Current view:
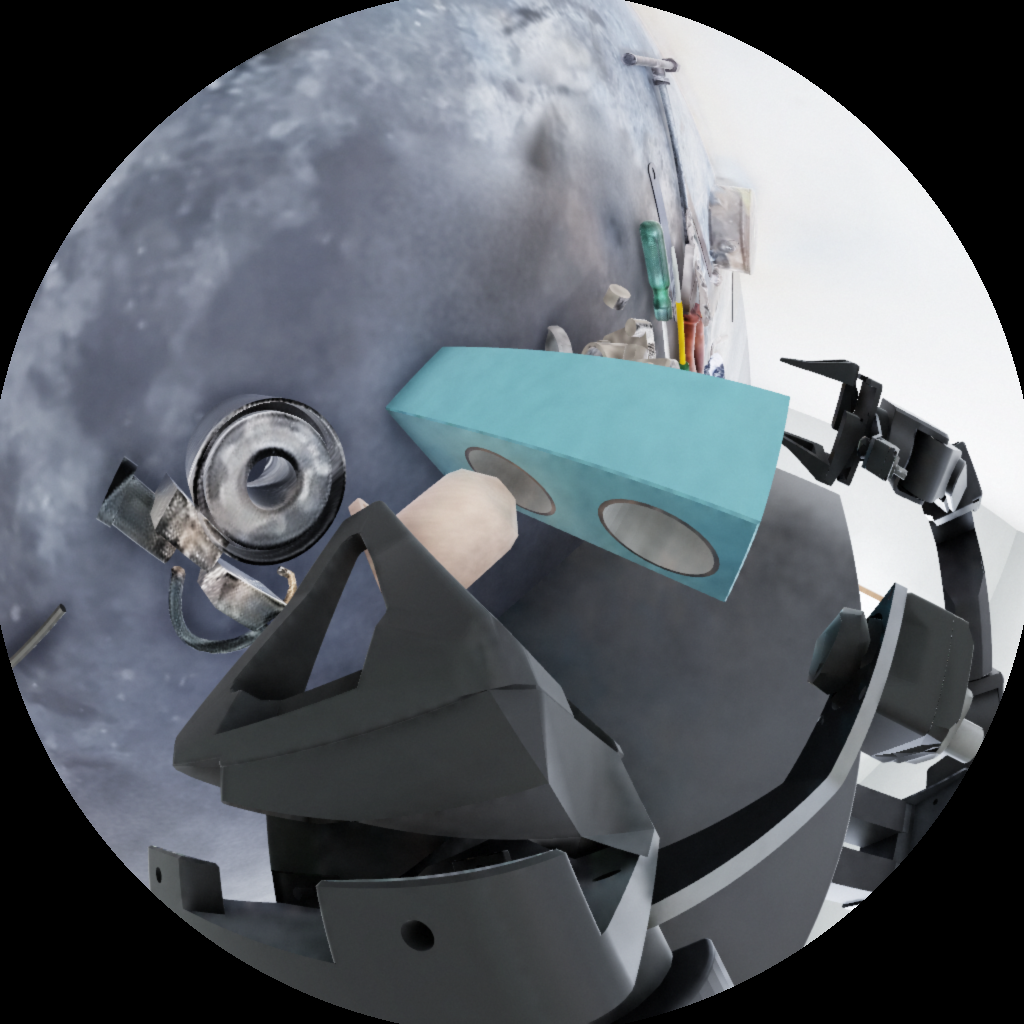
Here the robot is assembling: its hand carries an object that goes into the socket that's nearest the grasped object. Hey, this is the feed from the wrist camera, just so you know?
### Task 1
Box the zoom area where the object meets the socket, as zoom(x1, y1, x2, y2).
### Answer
zoom(350, 380, 600, 630)
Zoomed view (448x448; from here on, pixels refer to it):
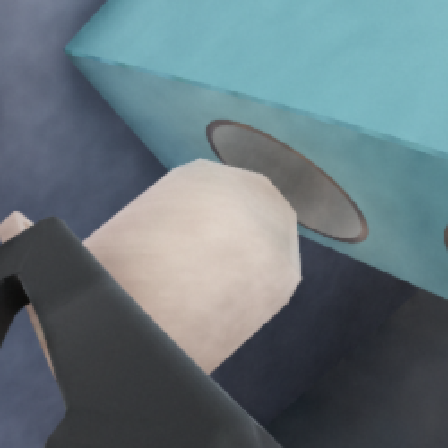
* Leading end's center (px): (279, 194)
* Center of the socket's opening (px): (284, 184)
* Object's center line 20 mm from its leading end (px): (191, 268)
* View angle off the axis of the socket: 72°
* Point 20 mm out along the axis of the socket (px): (223, 271)
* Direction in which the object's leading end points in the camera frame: [0.76, -0.65, 0.05]
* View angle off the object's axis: 85°
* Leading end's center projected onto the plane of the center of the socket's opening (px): (292, 176)
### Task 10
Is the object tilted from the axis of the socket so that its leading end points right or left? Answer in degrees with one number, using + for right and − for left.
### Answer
14
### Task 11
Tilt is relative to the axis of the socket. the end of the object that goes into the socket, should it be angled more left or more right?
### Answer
left
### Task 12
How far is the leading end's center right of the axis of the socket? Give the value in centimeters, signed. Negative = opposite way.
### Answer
0.02
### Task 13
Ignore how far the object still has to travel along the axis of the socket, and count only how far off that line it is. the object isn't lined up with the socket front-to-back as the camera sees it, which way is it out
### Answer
forward, toward the camera
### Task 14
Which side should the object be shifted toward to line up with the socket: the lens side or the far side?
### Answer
the far side
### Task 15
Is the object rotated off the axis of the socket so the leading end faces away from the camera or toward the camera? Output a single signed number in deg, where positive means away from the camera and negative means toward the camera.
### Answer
-12
